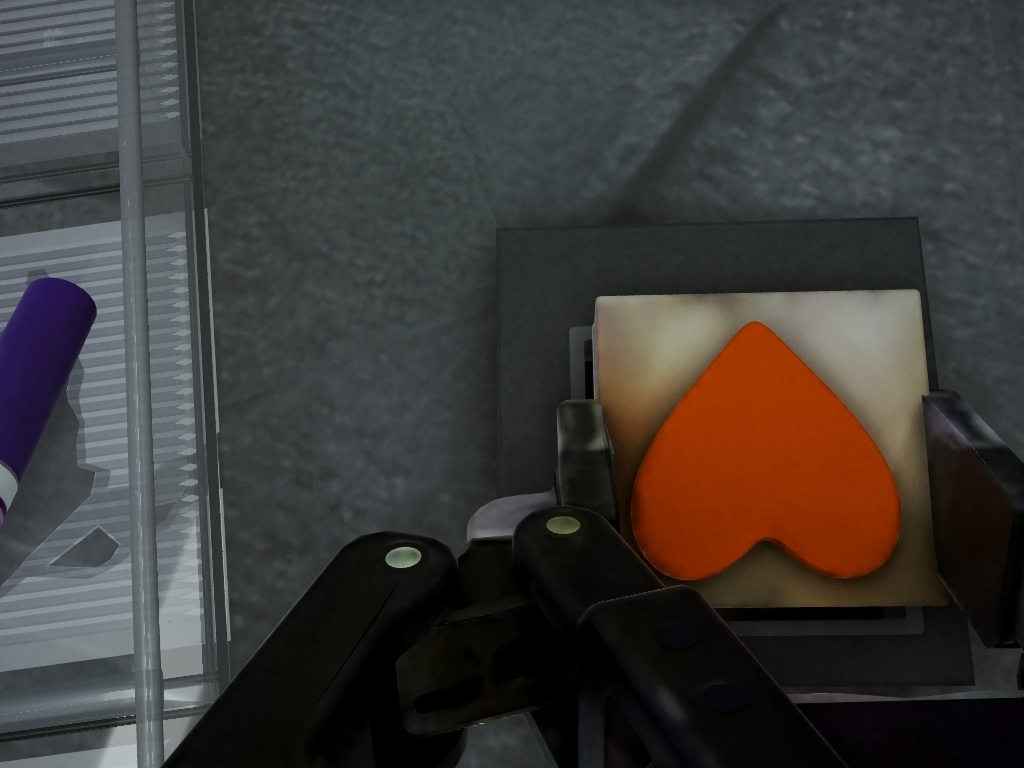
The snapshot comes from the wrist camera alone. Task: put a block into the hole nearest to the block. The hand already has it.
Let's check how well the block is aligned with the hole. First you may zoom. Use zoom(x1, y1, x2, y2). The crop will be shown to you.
zoom(394, 80, 1024, 710)
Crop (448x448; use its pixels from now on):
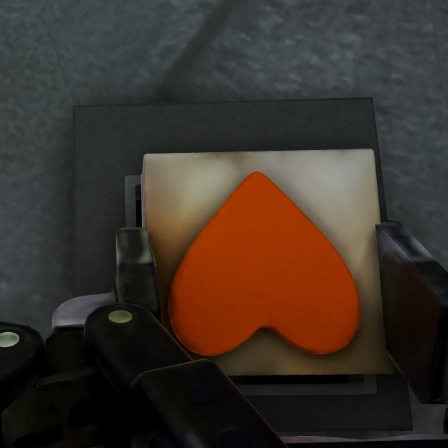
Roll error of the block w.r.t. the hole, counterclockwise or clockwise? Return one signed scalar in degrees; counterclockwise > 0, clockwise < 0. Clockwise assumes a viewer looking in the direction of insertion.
0
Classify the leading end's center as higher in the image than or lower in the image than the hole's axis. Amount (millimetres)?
Higher, 1 mm
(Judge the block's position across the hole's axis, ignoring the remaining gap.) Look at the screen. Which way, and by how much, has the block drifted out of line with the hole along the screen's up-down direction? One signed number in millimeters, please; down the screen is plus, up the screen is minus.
-1 mm
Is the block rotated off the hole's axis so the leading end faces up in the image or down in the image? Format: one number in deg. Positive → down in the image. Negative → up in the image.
-4
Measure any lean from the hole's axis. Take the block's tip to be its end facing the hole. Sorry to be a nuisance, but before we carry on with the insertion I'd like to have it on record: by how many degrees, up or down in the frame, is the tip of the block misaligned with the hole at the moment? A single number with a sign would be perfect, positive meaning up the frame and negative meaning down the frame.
+4°
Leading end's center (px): (250, 271)
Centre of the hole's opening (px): (245, 279)
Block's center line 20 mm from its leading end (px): (266, 257)
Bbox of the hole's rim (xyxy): [135, 179, 364, 385]
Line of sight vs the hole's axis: 14°
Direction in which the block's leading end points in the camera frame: [0.04, 0.21, 0.98]
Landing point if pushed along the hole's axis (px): (245, 276)
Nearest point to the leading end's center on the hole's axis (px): (249, 273)
